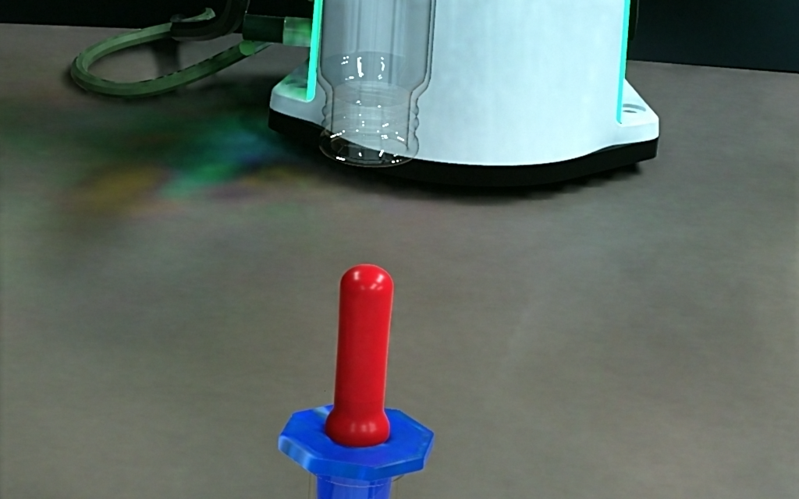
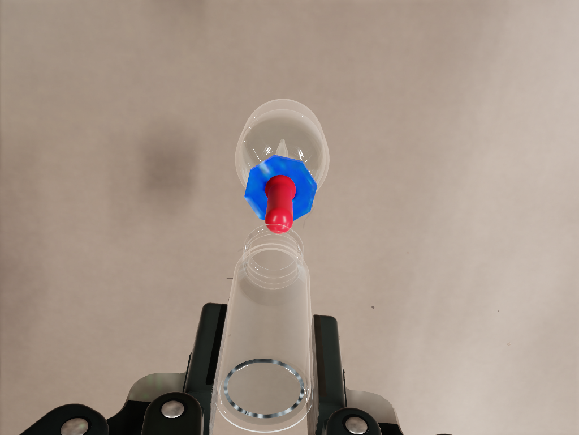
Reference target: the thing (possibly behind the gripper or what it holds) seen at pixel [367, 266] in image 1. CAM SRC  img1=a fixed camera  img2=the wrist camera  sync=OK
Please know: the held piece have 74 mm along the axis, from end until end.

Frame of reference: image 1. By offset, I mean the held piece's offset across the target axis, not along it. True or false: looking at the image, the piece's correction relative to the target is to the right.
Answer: True

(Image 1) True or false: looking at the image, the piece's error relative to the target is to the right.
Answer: False

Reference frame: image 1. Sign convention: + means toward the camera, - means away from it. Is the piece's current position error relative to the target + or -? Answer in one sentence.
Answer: The error is -.

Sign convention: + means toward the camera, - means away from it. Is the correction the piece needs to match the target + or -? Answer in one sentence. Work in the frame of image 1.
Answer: The correction is +.

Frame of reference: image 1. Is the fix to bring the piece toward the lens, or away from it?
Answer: Toward the lens, 2.9 mm.

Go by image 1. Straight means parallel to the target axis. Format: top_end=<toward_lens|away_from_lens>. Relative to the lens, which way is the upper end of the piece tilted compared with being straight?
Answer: top_end=toward_lens

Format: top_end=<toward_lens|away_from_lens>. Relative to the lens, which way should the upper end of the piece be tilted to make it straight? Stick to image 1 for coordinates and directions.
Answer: top_end=away_from_lens
